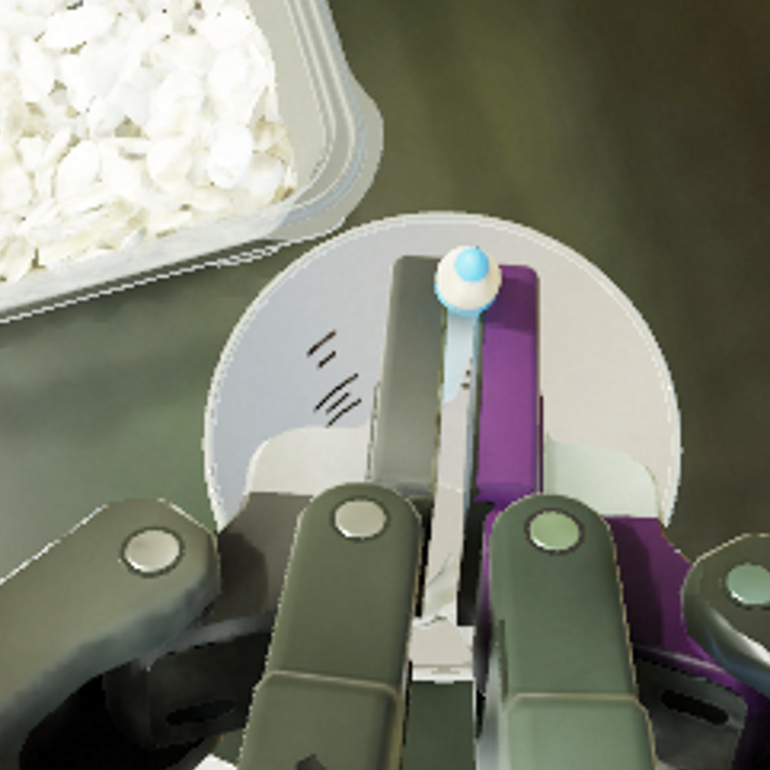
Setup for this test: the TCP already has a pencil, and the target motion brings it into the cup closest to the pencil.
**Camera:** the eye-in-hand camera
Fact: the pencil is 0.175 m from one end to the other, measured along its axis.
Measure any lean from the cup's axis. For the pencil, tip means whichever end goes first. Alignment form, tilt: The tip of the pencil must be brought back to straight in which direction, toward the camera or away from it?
The tip must be brought back 12° toward the camera.
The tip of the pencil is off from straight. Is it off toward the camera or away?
away
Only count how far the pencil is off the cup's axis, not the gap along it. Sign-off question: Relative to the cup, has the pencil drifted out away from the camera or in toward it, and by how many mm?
Out away from the camera, 9.5 mm
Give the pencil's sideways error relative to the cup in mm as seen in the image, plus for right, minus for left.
-1.8 mm
